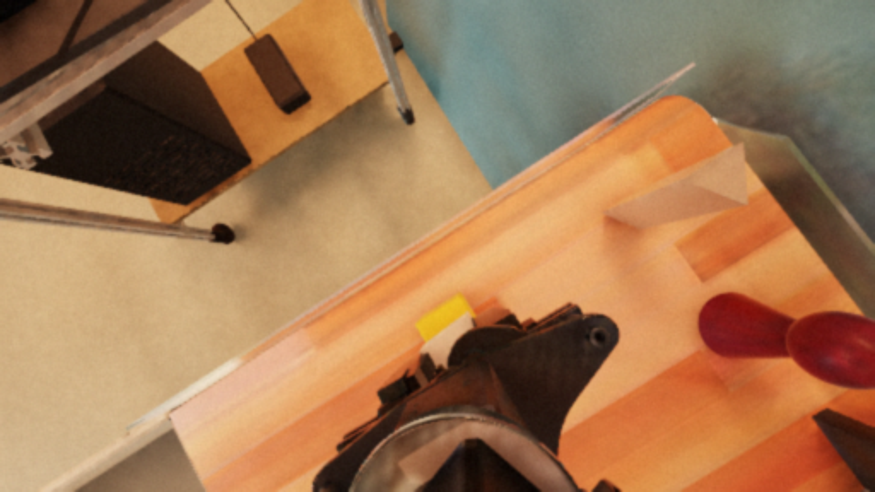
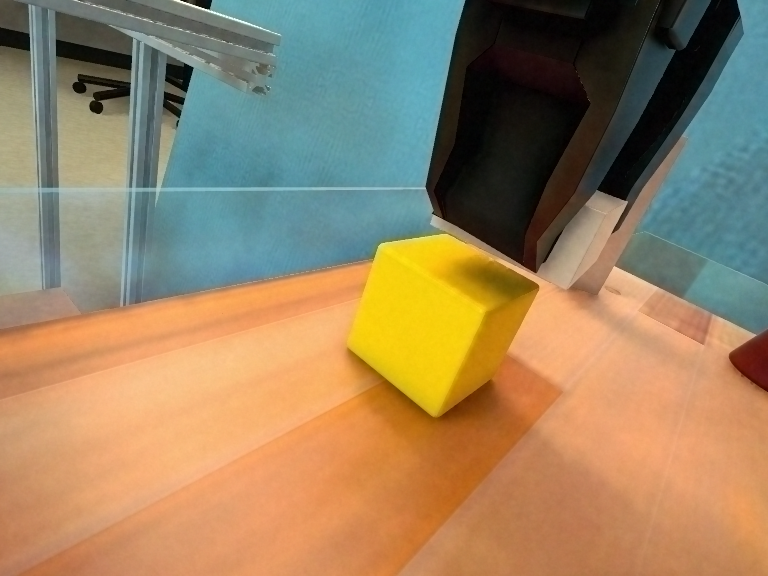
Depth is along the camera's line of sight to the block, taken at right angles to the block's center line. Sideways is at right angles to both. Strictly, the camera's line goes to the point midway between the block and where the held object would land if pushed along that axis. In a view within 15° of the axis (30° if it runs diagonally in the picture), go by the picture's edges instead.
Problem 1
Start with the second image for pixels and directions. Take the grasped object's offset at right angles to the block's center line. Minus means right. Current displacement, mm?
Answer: -8.9 mm
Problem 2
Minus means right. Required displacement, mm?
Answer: 8.9 mm
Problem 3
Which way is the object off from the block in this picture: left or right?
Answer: right
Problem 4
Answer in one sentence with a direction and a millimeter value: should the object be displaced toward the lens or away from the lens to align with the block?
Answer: It should be displaced 2.0 mm away from the lens.
